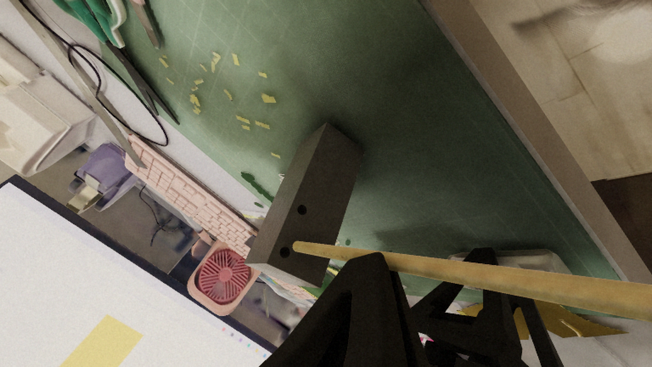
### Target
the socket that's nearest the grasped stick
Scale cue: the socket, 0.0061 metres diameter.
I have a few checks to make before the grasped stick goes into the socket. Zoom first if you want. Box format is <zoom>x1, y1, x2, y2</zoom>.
<zoom>240, 210, 340, 310</zoom>
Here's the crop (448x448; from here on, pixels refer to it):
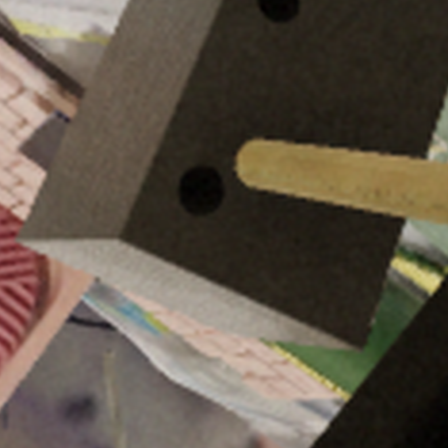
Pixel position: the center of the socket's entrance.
(201, 190)
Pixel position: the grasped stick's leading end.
(255, 162)
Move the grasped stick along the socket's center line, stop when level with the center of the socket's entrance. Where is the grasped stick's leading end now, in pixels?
(204, 168)
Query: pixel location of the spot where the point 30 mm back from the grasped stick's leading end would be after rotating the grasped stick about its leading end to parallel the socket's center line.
(399, 145)
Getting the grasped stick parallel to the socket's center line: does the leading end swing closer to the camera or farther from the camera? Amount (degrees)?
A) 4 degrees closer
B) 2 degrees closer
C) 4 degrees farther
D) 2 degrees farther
B
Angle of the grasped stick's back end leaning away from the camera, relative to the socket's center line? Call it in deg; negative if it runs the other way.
-2
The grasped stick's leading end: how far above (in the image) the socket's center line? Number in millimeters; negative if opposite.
2.5
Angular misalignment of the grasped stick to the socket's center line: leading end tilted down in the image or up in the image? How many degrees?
up, 7 degrees
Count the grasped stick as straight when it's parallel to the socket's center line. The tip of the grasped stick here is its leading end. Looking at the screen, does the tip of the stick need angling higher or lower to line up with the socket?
Lower
